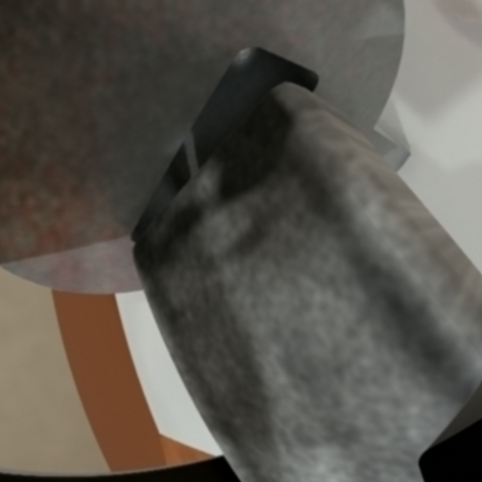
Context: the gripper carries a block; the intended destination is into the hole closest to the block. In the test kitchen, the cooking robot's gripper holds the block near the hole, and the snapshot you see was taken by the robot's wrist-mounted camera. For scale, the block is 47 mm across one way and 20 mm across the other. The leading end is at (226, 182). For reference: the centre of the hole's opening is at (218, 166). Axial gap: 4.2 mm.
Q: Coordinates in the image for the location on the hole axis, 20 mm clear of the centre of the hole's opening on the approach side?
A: (275, 249)
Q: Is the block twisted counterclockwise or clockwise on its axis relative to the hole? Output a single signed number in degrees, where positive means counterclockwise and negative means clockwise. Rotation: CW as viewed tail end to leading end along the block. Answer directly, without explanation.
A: -7
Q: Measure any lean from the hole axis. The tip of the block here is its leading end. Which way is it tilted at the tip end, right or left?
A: right
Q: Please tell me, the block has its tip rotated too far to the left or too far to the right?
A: Too far to the right.
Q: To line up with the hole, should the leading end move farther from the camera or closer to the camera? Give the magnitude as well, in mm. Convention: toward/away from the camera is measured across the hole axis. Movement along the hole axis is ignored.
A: farther, 0.4 mm
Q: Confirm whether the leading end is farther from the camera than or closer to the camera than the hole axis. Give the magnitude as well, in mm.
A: closer, 0.4 mm
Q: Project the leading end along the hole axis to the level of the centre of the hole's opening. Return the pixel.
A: (216, 165)
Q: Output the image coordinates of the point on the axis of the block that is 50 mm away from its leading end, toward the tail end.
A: (383, 430)
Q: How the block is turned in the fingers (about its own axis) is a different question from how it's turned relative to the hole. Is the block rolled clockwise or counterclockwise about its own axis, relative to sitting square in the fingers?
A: clockwise
